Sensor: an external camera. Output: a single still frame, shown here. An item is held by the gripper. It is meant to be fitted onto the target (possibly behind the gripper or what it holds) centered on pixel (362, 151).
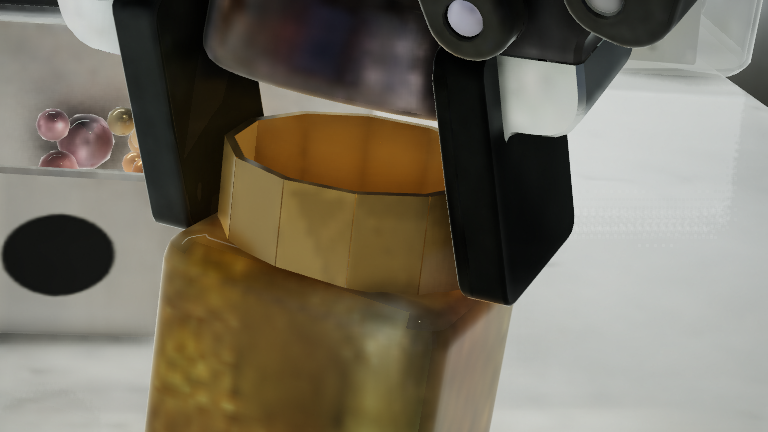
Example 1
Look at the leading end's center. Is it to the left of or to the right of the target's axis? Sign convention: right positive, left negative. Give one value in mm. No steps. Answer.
-0.8
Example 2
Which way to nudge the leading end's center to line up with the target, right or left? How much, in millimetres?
0.8 mm right
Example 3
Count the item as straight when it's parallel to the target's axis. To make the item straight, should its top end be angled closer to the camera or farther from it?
It should be angled closer to the camera.
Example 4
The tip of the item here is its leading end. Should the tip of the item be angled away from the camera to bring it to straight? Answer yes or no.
yes
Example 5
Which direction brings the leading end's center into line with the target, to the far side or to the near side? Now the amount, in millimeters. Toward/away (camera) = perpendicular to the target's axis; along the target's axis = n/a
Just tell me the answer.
3.3 mm to the far side
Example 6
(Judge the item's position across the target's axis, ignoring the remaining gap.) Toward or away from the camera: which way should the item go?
Away from the camera
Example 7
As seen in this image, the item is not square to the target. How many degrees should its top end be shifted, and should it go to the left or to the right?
5.0 degrees, to the left
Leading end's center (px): (363, 93)
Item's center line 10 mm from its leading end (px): (377, 22)
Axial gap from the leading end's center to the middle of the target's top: 9.3 mm
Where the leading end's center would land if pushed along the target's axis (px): (355, 157)
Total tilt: 10.6°
